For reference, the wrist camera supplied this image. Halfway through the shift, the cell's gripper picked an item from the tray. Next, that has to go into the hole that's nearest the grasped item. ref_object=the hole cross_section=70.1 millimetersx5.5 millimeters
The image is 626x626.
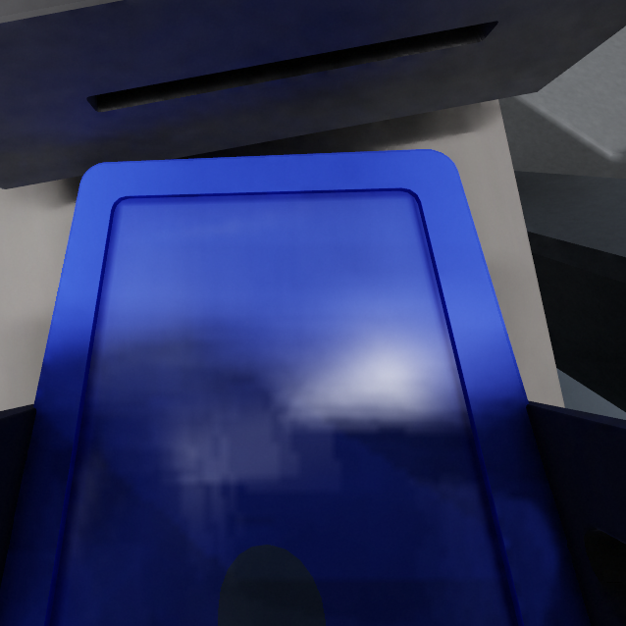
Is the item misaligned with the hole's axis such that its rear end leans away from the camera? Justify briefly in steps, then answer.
If it were straight, the item would be seen about 70° from end-on
It's seen about 64° from end-on
Its rear end leans 70 - 64 = 6° toward the camera, so its leading end points away from the camera
Answer: No
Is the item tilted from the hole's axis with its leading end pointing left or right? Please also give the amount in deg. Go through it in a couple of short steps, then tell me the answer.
Leading end at [257, 159]
50 mm back along its center line: [267, 505]
If it were straight, that would be at [328, 487]
The difference has a component of 57.6 px left
At about 7.38 px/mm, that's 57.6 / 7.38 = 7.8 mm
Its rear end leans asin(7.8 / 50) = 9° that way, so its leading end points right
Answer: Right, 9 degrees
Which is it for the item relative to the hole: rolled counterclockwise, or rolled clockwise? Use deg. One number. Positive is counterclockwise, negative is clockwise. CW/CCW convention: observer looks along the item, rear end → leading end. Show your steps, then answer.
Across its leading end, its midline runs from [93, 166] to [440, 152]
Matched to the hole, that would run from [90, 163] to [437, 155]
So it's rolled about 2° counterclockwise
Answer: +2
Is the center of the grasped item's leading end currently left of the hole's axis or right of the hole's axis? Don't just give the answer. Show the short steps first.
Leading end at [257, 159], hole at [290, 68]
Gap along the axis ≈ 10.6 mm
Pushed straight in, it lands at [246, 111]
Its miss has a component of 52.0 px left
Scale that way ≈ 5.37 px/mm
Offset = 52.0 / 5.37 = 9.7 mm
Answer: Left
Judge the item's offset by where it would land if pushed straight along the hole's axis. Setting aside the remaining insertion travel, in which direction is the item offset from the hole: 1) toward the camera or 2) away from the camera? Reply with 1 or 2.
2
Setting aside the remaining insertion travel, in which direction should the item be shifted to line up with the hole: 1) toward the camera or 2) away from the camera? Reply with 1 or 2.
1
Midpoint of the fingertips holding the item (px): [266, 445]
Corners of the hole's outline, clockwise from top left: [84, 97], [500, 20], [482, 41], [97, 112]
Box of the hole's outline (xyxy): [84, 20, 500, 112]
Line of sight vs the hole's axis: 58 degrees
